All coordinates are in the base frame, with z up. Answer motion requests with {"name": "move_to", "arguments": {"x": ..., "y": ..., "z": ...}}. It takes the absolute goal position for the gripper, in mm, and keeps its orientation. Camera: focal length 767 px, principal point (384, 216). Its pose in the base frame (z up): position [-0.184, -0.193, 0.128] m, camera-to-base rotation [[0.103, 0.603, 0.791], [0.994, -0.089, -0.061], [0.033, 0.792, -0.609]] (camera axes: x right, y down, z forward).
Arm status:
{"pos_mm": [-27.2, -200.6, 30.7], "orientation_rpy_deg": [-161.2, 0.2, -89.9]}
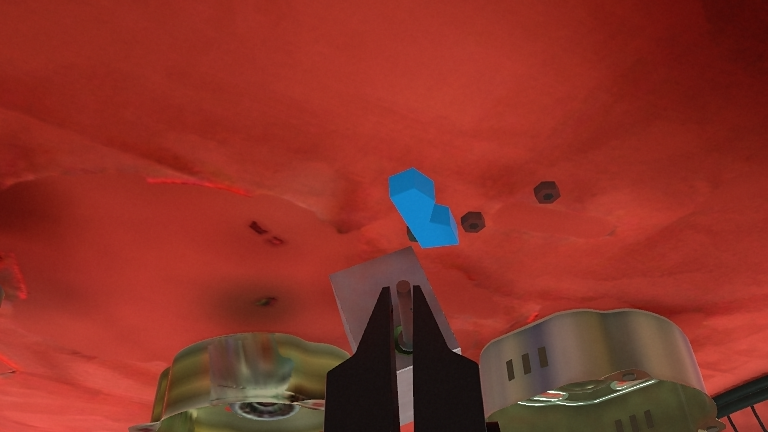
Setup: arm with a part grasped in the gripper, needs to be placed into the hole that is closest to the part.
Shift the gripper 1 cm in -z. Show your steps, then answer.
Now at [-27.2, -200.6, 30.7]
Move by [0.0, 0.0, -10.0]
x: -27.2 + 0.0 = -27.2
y: -200.6 + 0.0 = -200.6
z: 30.7 - 10.0 = 20.7
Final answer: {"name": "move_to", "arguments": {"x": -27.2, "y": -200.6, "z": 20.7}}
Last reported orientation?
[-161.2, 0.2, -89.9]
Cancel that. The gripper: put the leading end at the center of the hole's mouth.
{"name": "move_to", "arguments": {"x": -24.8, "y": -201.3, "z": 28.4}}
